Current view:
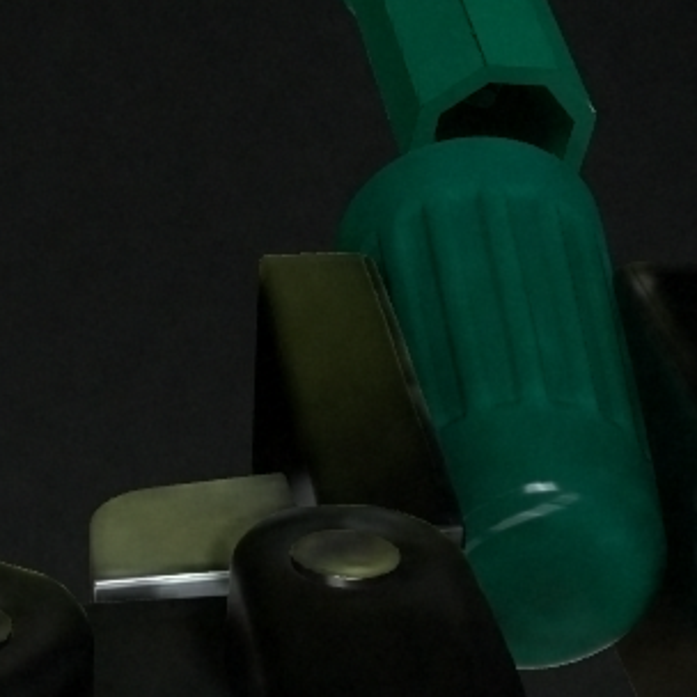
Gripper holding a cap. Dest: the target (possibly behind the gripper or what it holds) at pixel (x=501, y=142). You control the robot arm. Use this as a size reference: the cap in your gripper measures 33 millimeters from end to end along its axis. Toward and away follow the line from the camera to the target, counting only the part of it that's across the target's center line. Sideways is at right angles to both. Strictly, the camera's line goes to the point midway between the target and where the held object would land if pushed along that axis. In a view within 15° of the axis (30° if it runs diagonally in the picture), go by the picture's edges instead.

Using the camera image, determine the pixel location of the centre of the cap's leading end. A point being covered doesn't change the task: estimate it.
[464, 245]
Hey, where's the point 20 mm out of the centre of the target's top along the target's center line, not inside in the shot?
[572, 332]
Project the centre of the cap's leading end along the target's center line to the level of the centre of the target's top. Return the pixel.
[434, 159]
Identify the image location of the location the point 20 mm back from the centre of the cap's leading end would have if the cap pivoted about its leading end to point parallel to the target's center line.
[536, 453]
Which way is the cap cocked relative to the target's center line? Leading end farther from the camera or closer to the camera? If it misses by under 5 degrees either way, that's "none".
none
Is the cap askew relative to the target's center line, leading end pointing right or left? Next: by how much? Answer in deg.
4 degrees right
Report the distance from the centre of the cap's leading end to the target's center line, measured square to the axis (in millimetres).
4.5
